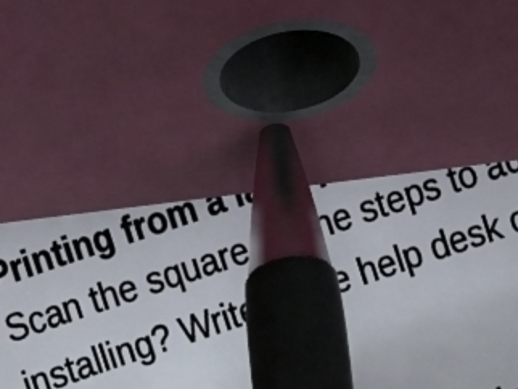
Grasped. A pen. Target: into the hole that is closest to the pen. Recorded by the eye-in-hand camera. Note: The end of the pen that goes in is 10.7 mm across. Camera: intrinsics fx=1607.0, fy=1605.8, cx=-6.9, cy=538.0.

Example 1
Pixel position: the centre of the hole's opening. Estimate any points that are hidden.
(289, 72)

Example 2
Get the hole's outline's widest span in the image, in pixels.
142 px

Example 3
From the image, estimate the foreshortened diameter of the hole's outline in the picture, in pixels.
80 px

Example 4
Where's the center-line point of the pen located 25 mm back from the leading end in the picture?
(295, 331)

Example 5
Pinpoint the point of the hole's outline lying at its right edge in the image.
(360, 61)

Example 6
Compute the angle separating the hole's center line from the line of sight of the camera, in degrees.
56°

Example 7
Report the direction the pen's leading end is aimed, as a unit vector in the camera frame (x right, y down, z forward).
[-0.04, -0.95, 0.30]

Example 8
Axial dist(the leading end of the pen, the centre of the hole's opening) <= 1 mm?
yes

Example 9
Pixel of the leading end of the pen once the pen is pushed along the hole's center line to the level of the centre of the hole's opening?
(274, 126)

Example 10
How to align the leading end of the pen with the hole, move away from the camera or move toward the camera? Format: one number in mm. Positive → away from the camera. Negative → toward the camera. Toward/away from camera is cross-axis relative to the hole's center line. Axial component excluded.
-10

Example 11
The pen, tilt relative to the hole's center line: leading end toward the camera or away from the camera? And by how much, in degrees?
toward, 1°

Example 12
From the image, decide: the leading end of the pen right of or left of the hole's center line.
left

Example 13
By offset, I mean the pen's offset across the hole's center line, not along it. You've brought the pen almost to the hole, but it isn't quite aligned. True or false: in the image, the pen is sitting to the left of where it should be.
True
